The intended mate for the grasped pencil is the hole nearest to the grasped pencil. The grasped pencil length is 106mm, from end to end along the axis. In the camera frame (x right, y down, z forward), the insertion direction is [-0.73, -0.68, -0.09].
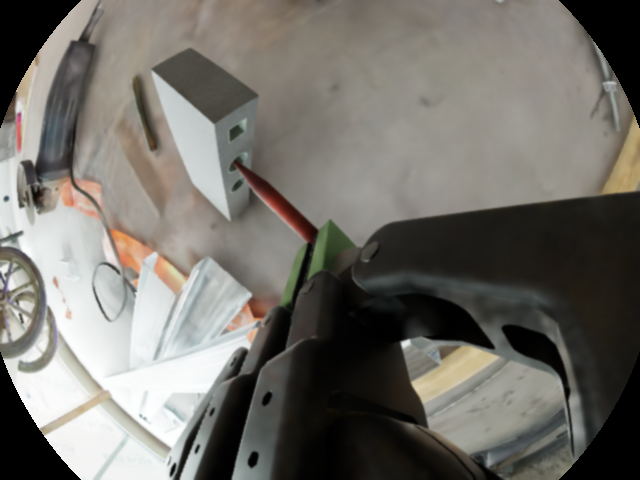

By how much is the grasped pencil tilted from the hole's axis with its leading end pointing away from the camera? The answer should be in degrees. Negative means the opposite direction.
-1

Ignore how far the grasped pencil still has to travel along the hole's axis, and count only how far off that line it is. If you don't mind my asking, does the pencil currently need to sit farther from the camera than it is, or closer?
farther

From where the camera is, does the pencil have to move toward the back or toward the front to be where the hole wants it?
back
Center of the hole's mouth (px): (237, 162)
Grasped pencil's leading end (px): (233, 160)

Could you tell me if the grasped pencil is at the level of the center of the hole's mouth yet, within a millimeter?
Yes
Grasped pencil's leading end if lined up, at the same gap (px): (237, 162)
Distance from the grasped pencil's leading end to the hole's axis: 5.2 mm
